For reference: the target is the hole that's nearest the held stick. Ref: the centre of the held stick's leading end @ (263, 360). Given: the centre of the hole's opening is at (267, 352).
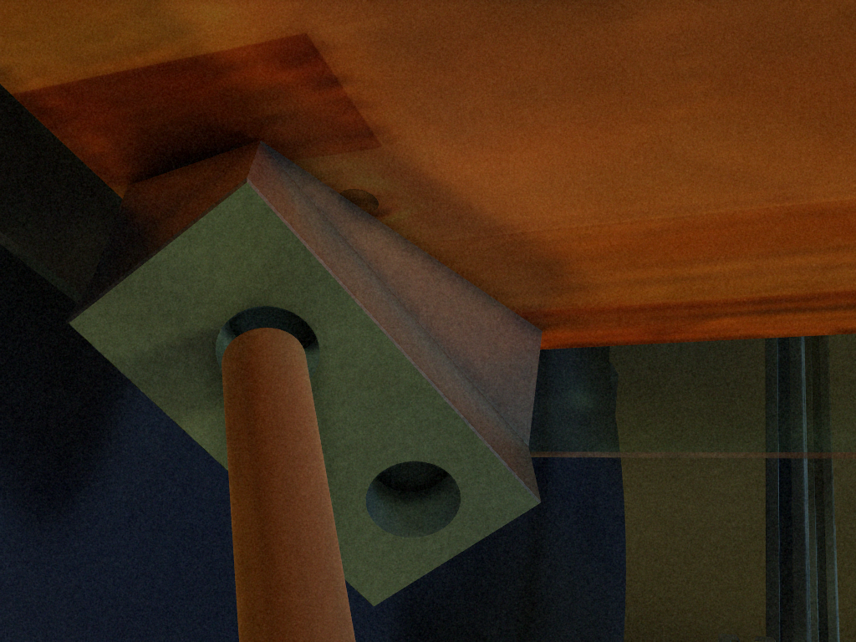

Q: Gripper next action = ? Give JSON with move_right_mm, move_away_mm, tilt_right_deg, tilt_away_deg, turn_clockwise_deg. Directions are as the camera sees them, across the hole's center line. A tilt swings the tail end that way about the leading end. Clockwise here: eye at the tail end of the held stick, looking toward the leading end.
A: {"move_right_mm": 0.4, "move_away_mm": 0.3, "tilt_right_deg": -12, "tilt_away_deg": -6, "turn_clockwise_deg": 0}
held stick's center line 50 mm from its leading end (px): (292, 575)
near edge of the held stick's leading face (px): (271, 326)
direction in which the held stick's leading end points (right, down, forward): [-0.21, -0.57, 0.79]
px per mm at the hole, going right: 5.5
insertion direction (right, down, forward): [-0.04, -0.46, 0.89]
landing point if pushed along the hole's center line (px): (265, 350)
